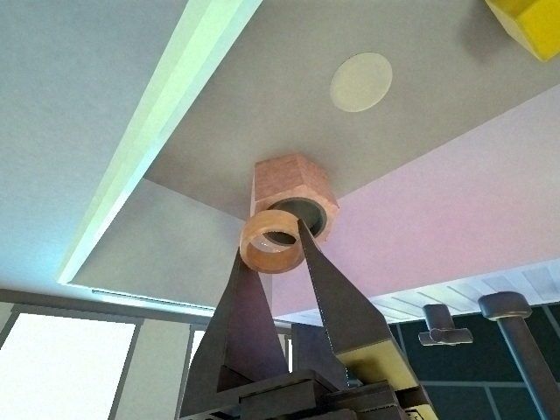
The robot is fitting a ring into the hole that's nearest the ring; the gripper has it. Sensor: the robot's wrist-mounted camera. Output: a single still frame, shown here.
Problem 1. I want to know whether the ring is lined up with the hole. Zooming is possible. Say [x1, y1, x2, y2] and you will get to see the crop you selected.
[180, 140, 350, 310]
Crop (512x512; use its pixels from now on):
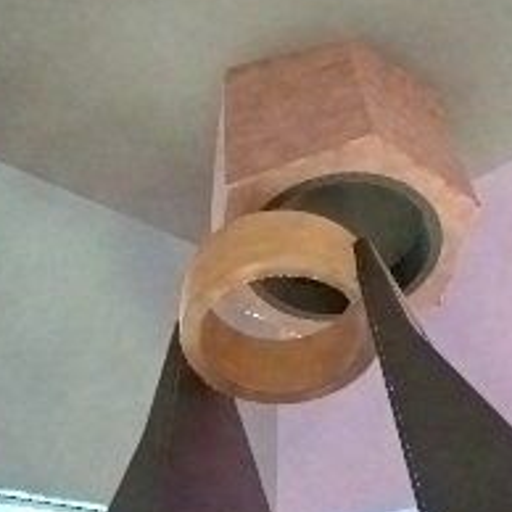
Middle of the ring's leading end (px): (280,285)
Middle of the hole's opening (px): (342,253)
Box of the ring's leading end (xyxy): [185, 208, 374, 351]
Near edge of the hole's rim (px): (334,183)
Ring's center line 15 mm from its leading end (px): (282,335)
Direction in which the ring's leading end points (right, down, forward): [-0.05, -0.59, 0.81]

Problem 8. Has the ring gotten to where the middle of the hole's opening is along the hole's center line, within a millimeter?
No
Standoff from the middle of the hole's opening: 13.0 mm
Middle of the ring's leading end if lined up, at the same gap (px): (350,293)
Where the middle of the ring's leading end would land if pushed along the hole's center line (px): (276,244)

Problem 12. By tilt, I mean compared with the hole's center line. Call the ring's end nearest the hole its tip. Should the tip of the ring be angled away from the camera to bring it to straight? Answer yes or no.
no

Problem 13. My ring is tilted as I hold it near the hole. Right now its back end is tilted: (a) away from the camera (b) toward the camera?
b

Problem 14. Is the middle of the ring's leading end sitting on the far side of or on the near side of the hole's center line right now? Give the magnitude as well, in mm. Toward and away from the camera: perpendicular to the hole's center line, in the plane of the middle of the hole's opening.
Near side, 5.7 mm

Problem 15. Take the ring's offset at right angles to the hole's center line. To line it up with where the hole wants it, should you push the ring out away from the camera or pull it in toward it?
Push out
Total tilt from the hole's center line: 5°
